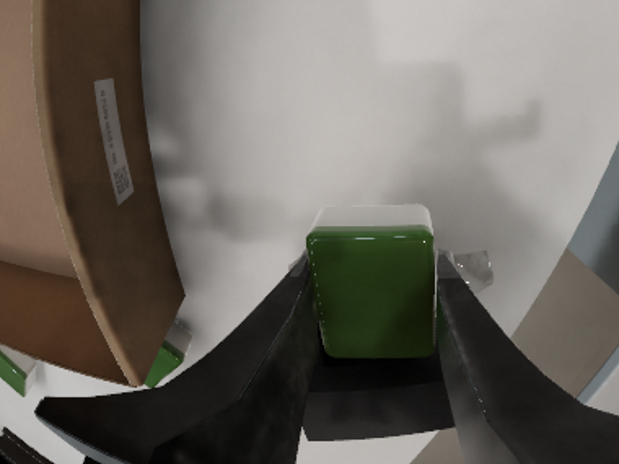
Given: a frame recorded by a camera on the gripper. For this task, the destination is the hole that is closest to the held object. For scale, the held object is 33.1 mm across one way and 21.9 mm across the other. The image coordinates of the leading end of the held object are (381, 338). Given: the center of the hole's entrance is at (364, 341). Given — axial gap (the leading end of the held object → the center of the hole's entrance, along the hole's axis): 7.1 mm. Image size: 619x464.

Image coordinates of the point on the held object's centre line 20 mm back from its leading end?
(376, 289)
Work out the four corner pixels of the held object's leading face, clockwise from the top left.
(336, 318), (429, 317), (434, 359), (326, 359)
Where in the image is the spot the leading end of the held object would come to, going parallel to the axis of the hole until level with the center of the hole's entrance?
(382, 353)
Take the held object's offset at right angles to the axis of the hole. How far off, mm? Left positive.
-5.6 mm
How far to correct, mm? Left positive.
5.6 mm
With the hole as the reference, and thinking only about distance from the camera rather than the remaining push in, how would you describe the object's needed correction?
Further from the camera
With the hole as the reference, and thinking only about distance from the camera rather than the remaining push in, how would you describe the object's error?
Closer to the camera than the target
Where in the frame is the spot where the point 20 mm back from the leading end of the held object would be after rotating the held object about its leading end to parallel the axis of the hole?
(377, 291)
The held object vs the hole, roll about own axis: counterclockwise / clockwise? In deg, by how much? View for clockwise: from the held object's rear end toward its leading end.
8° clockwise
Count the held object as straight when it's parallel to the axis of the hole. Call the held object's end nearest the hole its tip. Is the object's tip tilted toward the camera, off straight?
Yes.
